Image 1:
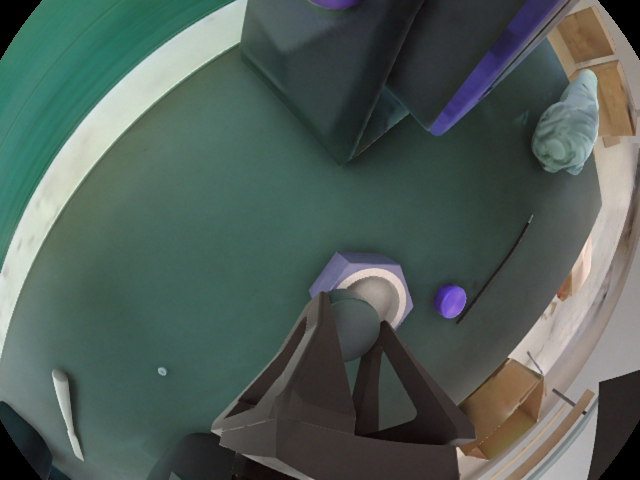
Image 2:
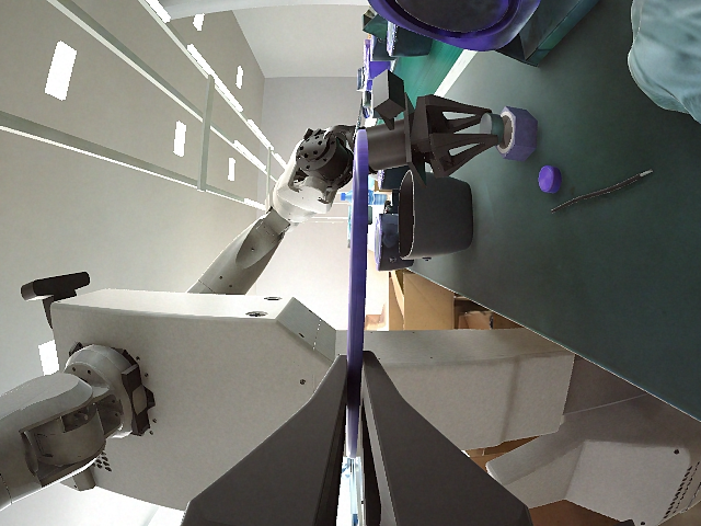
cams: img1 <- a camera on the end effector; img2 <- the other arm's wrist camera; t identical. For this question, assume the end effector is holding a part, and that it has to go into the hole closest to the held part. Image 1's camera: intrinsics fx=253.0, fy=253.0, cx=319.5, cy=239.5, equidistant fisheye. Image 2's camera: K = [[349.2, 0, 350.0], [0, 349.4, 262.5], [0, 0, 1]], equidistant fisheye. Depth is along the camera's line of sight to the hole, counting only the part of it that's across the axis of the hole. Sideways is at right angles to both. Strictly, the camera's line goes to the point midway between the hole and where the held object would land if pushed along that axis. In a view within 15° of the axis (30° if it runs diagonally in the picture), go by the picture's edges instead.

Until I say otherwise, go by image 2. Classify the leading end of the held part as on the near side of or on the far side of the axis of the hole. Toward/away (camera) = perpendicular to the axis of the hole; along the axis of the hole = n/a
far side

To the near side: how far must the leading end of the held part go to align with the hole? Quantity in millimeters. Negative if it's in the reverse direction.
19

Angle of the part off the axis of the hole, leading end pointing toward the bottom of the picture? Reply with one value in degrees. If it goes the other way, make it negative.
0

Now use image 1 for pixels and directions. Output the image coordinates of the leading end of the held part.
(338, 320)

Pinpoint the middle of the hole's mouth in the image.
(369, 308)

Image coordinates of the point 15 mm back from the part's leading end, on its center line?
(345, 333)

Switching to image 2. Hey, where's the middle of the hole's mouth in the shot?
(504, 132)

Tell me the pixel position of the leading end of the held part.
(496, 130)

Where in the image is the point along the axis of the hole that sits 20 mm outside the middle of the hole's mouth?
(488, 129)

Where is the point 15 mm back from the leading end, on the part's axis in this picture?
(485, 128)

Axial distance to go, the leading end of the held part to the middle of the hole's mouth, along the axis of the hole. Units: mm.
1 mm

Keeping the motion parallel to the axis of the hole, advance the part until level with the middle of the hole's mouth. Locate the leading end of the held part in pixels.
(497, 130)

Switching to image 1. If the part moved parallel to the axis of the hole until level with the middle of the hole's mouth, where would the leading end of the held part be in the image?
(337, 319)
